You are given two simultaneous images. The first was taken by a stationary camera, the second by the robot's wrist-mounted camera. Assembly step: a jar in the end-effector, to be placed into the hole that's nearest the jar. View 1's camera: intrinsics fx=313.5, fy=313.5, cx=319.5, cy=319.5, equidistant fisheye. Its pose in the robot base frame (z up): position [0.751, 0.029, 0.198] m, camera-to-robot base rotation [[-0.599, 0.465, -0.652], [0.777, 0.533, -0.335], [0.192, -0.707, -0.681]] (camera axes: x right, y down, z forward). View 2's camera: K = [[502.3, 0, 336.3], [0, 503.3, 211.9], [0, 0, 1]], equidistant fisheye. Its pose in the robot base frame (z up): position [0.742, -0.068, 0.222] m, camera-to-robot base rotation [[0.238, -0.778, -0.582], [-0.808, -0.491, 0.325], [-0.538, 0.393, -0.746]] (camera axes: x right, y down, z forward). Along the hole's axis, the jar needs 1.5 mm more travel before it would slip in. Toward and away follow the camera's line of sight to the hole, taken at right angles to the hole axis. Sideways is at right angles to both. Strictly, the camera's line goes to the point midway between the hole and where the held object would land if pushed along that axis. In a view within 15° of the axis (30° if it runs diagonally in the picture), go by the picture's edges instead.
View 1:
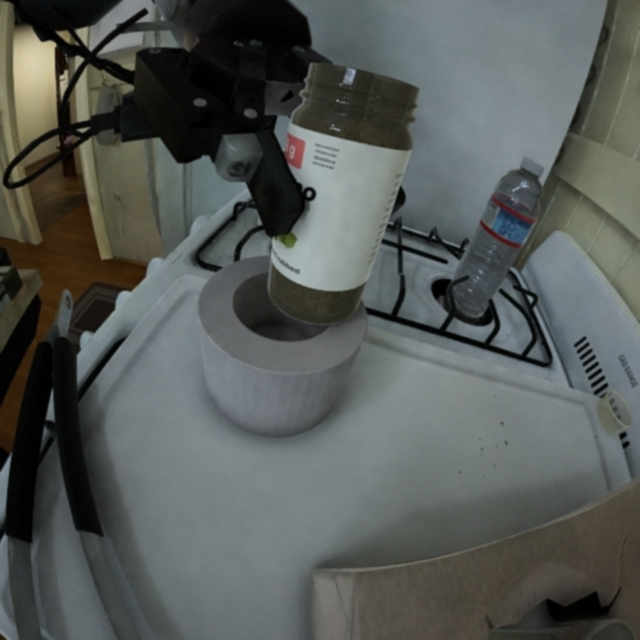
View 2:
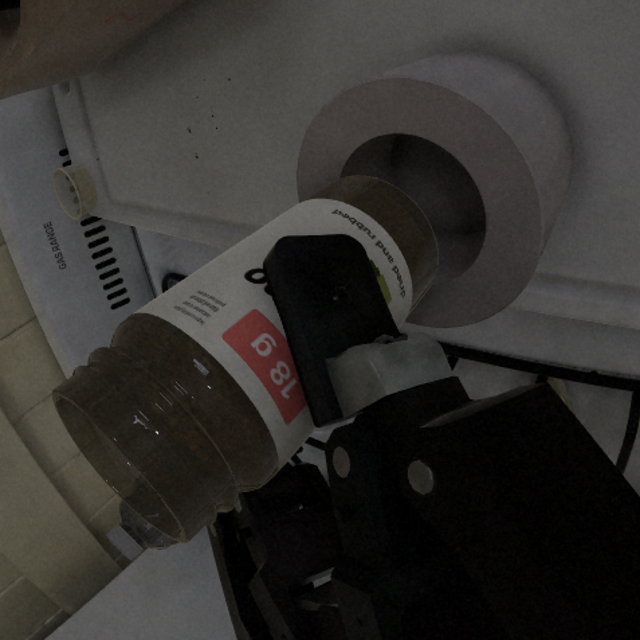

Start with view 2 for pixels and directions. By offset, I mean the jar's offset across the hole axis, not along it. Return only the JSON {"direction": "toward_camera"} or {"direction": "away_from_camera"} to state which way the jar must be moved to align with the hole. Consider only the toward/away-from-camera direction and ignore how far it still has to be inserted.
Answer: {"direction": "toward_camera"}
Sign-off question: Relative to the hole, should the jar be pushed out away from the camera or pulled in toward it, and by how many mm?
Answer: In toward the camera, 15.3 mm
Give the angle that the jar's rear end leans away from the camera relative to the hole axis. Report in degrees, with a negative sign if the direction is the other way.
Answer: 0
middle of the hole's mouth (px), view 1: [284, 302]
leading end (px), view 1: [313, 294]
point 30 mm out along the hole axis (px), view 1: [293, 248]
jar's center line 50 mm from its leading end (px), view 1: [335, 198]
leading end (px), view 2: [374, 241]
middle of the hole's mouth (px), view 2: [407, 213]
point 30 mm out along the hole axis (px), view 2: [355, 261]
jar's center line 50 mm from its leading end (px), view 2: [274, 331]
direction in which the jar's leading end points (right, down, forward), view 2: [0.53, -0.40, 0.75]
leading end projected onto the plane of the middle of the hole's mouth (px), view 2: [376, 239]
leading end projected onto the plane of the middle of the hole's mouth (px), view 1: [312, 296]
